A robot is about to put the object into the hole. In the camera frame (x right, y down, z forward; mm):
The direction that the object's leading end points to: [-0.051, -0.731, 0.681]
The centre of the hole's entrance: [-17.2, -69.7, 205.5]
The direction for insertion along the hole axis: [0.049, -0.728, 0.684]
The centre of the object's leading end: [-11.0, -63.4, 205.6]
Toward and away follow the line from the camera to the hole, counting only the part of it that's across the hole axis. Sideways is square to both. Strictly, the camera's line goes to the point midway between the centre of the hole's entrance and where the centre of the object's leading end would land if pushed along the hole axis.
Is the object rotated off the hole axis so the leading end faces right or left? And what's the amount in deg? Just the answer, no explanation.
5.6 degrees left
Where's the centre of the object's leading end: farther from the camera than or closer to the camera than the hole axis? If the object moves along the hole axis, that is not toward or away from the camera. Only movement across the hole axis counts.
Farther
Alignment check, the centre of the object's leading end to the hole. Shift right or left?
Left
